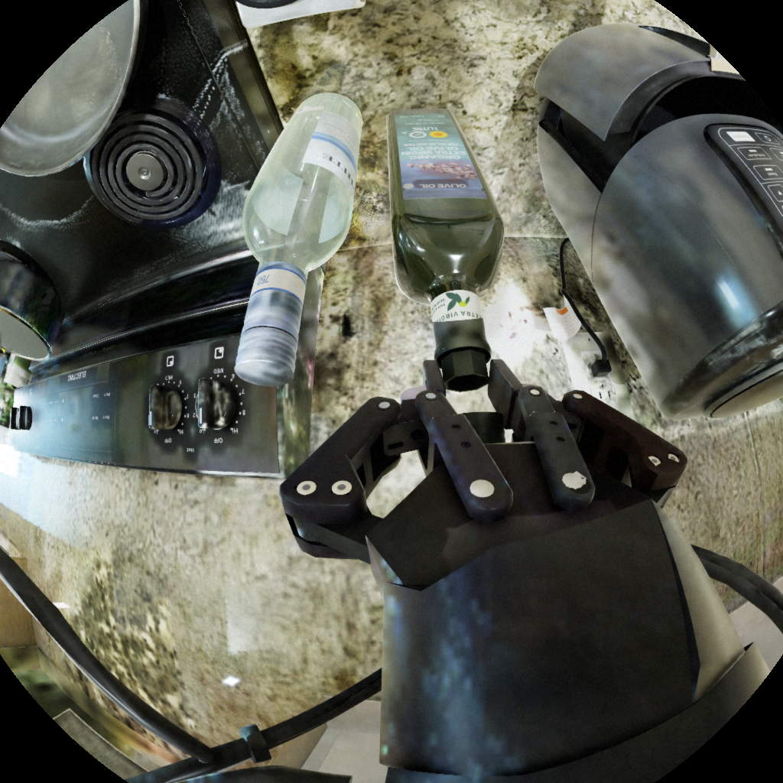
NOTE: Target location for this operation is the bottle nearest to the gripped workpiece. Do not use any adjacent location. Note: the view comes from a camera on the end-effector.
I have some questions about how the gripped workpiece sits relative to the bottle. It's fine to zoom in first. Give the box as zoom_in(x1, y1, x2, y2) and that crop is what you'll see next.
zoom_in(410, 330, 540, 460)
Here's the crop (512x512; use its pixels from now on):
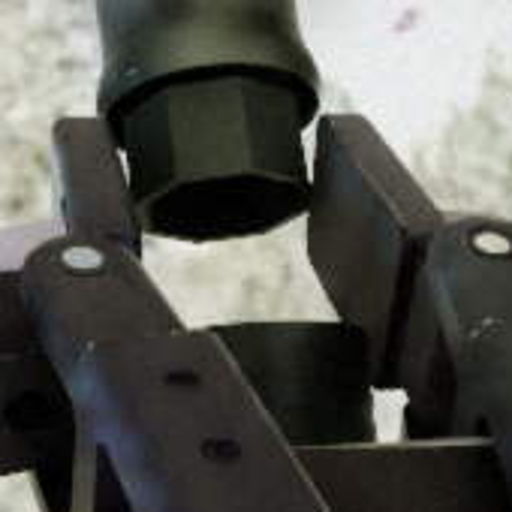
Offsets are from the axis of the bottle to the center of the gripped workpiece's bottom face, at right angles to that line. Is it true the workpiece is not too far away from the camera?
Yes
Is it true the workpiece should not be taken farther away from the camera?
No
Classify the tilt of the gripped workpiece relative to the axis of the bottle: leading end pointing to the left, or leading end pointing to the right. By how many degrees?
Right, 2°
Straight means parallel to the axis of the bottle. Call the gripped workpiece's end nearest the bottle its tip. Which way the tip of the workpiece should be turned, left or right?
It should be turned to the left.
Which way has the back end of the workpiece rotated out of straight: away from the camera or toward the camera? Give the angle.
Away from the camera, 8°
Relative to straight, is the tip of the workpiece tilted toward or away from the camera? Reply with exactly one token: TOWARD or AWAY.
TOWARD
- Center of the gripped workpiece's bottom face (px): (241, 344)
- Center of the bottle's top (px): (223, 208)
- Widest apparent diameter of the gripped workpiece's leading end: 256 px
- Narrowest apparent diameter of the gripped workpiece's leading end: 39 px
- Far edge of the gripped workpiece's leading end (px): (243, 361)
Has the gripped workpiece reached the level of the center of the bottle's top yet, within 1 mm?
No
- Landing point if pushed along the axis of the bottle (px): (221, 172)
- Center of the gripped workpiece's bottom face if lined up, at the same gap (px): (241, 370)
